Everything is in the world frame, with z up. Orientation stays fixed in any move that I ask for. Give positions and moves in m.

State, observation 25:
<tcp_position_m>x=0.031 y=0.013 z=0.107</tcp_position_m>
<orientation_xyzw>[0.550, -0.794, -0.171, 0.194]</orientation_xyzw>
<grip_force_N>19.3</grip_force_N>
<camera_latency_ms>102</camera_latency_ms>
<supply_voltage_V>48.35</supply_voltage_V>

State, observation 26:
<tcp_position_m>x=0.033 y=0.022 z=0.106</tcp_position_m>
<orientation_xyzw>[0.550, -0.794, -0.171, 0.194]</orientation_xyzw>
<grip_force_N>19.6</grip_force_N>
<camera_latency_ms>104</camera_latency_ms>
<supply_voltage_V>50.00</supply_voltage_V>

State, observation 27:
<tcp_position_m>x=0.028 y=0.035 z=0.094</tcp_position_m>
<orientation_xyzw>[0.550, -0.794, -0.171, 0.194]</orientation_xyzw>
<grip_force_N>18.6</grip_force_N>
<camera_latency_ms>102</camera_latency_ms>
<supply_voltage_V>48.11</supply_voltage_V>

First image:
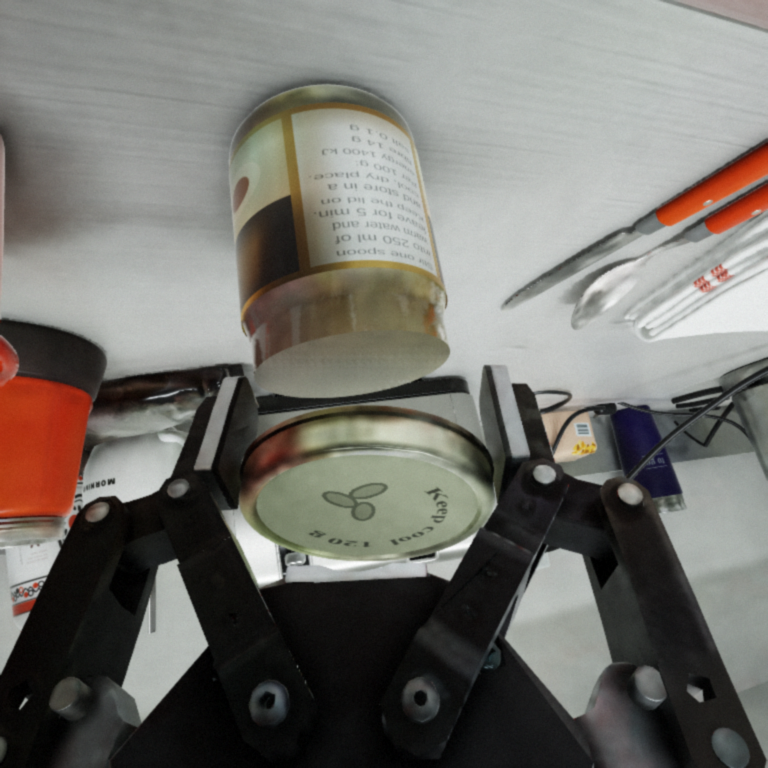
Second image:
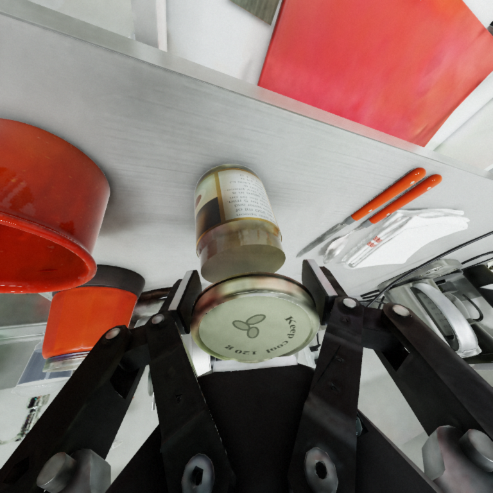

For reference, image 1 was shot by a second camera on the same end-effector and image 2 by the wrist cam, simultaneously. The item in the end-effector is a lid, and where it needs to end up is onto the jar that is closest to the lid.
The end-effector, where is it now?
x=0.028 y=0.035 z=0.094
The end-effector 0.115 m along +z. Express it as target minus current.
x=0.000 y=0.000 z=0.115
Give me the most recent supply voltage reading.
48.11 V
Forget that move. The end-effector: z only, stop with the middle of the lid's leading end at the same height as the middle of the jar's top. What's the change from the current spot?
x=0.000 y=0.000 z=-0.039
